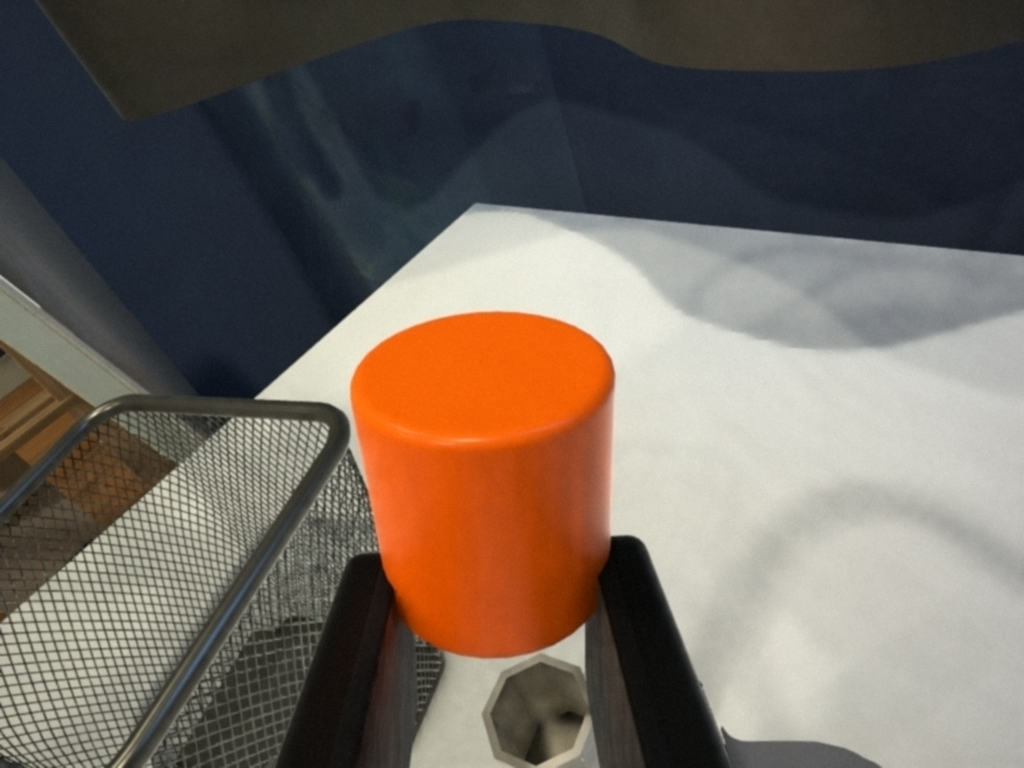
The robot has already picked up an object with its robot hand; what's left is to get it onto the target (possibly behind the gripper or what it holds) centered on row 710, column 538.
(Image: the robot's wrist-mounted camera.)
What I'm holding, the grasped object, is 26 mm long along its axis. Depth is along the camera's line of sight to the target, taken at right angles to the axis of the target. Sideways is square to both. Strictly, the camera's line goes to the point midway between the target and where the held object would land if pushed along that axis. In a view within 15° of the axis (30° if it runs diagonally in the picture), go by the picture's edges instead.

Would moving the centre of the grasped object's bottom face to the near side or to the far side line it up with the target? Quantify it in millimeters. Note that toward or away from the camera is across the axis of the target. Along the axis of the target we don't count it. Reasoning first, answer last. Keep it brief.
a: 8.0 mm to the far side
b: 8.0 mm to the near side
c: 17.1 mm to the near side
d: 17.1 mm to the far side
Bottom at [498, 570], target at [538, 710]
Gap along the axis ≈ 46.8 mm
Pushed straight on, it lands at [591, 734]
Its miss has a component of 50.0 px to the near side
Scale that way ≈ 6.27 px/mm
Offset = 50.0 / 6.27 = 8.0 mm
So: a
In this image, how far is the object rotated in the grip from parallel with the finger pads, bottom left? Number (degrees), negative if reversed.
-1
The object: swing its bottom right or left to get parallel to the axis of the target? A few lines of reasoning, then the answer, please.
Bottom at [498, 570]
20 mm back along its center line: [486, 421]
If it were straight, that would be at [433, 455]
The difference has a component of 64.5 px right
At about 10.56 px/mm, that's 64.5 / 10.56 = 6.1 mm
Its rear end leans asin(6.1 / 20) = 18° that way, so its bottom points left
So: Right
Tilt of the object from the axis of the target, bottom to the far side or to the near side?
Near side
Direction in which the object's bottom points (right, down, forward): [0.05, 0.86, 0.51]
